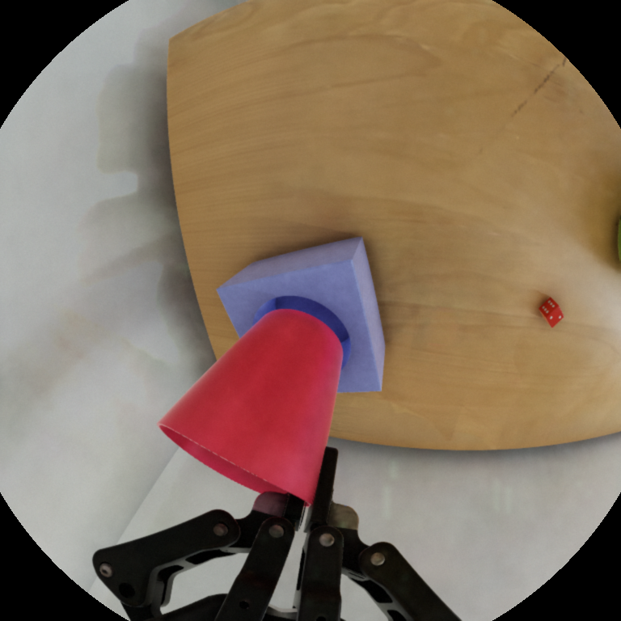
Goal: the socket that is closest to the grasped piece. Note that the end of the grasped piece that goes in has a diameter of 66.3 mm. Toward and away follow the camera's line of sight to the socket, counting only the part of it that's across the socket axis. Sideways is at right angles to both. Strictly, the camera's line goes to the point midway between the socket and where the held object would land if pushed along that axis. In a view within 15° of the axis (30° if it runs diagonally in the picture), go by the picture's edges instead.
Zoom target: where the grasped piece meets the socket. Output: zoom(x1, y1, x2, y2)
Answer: zoom(180, 260, 450, 530)
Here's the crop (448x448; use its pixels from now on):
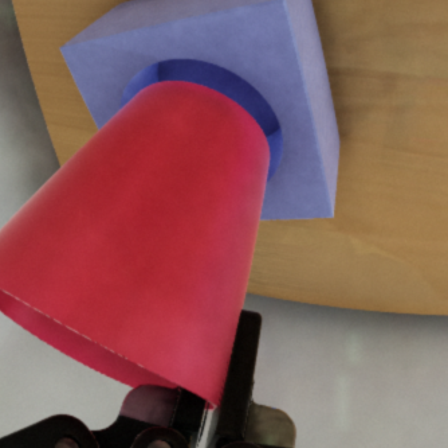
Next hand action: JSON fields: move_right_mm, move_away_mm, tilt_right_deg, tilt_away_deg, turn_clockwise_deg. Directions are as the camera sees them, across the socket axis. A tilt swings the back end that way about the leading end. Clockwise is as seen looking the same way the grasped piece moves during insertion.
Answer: {"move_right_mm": -0.7, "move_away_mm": 3.5, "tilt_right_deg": 0, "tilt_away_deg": -8, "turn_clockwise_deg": 0}
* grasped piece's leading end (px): (196, 141)
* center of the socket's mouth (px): (197, 136)
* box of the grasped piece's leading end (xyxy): [129, 80, 270, 190]
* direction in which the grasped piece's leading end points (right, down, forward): [0.33, -0.60, 0.73]
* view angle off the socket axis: 42.4°
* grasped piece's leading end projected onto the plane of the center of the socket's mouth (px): (201, 131)
